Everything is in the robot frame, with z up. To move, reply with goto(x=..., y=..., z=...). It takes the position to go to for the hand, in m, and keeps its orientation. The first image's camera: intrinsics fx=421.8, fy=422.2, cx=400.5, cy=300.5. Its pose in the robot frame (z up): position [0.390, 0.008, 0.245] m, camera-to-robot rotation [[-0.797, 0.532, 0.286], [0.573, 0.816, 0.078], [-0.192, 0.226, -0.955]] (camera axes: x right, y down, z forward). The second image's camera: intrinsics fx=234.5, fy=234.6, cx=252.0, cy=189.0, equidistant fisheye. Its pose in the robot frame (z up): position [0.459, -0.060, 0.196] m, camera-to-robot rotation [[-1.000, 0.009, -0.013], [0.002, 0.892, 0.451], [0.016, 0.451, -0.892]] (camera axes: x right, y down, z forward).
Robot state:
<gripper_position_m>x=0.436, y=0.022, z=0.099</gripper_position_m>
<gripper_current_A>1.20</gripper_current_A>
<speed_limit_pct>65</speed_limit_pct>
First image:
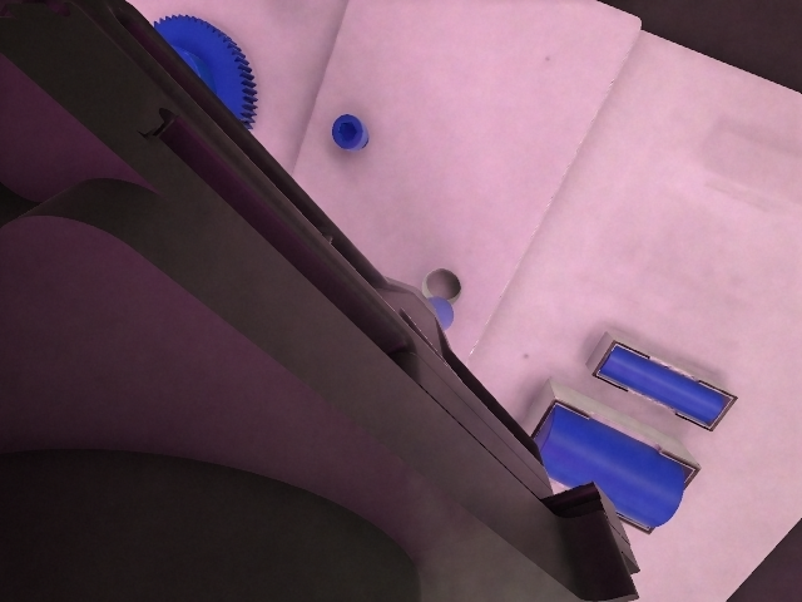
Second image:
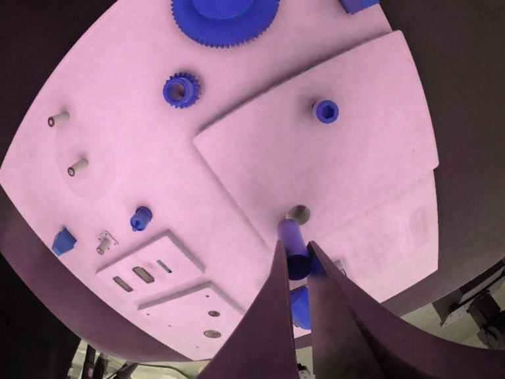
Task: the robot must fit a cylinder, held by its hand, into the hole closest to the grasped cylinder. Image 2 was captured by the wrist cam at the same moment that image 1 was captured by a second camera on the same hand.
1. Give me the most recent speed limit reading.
65%
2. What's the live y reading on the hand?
0.022
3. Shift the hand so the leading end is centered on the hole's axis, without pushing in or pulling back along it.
goto(x=0.429, y=0.014, z=0.099)
